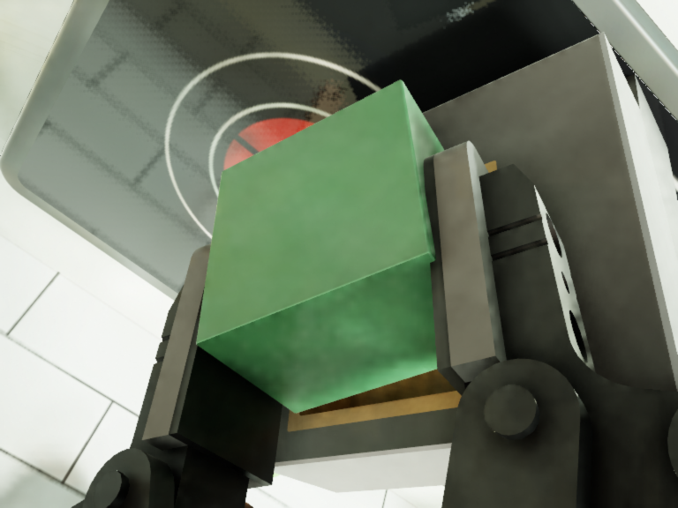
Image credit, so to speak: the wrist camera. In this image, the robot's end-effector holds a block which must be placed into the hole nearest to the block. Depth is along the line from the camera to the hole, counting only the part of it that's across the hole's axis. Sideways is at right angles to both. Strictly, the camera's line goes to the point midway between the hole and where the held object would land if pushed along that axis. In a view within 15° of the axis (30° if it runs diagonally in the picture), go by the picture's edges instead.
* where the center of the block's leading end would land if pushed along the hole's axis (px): [398, 302]
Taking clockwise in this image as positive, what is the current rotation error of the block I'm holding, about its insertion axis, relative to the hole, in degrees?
-10°
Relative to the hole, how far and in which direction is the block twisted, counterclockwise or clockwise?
It's twisted 10° counterclockwise.
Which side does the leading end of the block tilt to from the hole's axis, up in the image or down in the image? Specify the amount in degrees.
down, 8 deg
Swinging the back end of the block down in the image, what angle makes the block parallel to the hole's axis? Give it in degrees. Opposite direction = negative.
8
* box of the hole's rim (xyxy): [299, 176, 497, 416]
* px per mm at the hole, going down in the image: 5.3
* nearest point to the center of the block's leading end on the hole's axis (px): [376, 285]
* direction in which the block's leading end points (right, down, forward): [0.51, 0.56, 0.65]
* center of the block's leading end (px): [383, 291]
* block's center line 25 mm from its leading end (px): [307, 207]
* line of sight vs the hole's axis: 42 deg
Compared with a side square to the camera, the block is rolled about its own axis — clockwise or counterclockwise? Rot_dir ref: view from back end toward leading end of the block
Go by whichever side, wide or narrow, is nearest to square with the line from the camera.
clockwise
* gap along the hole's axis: 5.1 mm
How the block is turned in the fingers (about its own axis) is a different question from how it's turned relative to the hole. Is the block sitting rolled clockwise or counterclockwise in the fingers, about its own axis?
counterclockwise
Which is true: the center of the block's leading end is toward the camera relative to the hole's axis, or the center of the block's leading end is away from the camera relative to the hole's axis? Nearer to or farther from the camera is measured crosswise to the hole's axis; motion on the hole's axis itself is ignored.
toward
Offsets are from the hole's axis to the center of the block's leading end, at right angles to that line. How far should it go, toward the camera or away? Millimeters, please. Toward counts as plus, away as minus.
-2.3 mm
